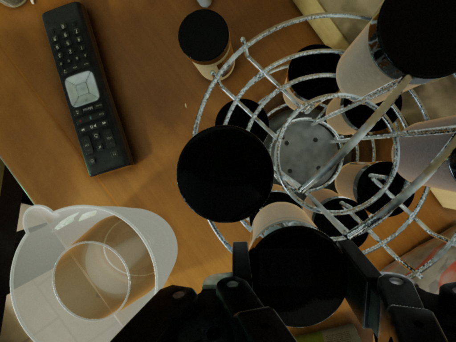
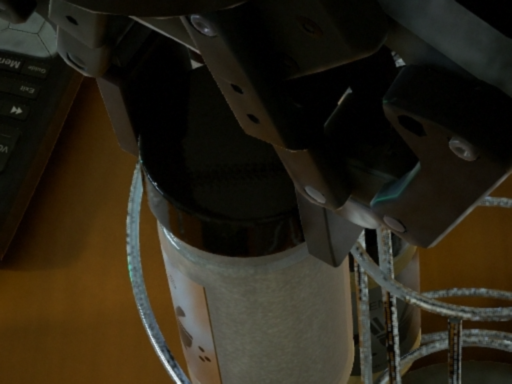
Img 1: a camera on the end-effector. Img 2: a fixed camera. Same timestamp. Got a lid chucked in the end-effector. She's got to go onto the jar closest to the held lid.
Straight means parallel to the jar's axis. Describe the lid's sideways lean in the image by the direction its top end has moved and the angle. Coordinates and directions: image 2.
Right, 4.3°
